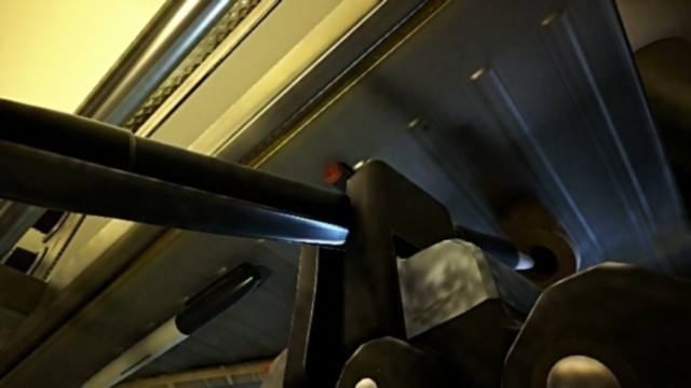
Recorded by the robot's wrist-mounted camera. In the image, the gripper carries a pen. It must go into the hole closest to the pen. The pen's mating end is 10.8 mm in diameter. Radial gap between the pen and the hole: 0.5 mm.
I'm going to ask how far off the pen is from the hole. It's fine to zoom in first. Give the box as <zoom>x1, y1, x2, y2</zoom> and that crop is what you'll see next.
<zoom>470, 200, 590, 320</zoom>
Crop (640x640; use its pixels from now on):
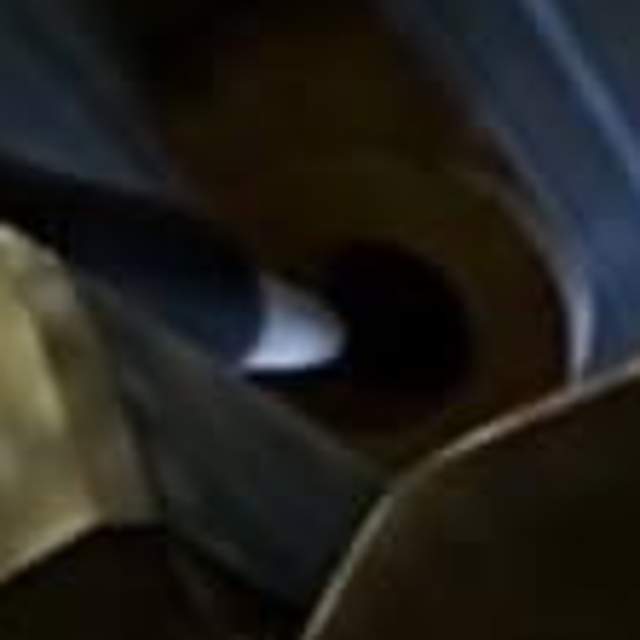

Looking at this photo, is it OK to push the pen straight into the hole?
Not yet. Tilt the pen's tail end 14 degrees to the right and 8 degrees toward the bottom of the picture, pivoting on its leading end. Move the pen 1.7 mm to the right. Then push it straight in.

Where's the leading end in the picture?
(320, 335)

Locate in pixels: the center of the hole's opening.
(362, 335)

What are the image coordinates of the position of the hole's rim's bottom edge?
(366, 433)

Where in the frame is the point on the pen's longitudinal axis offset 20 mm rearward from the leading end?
(169, 302)

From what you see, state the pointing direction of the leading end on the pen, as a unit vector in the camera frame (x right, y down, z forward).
[0.71, 0.20, 0.67]

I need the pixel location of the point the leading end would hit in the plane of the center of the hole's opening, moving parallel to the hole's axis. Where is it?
(330, 330)

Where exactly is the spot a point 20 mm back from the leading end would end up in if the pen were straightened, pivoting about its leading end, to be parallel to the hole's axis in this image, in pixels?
(269, 357)

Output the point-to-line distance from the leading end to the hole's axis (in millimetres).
1.8 mm
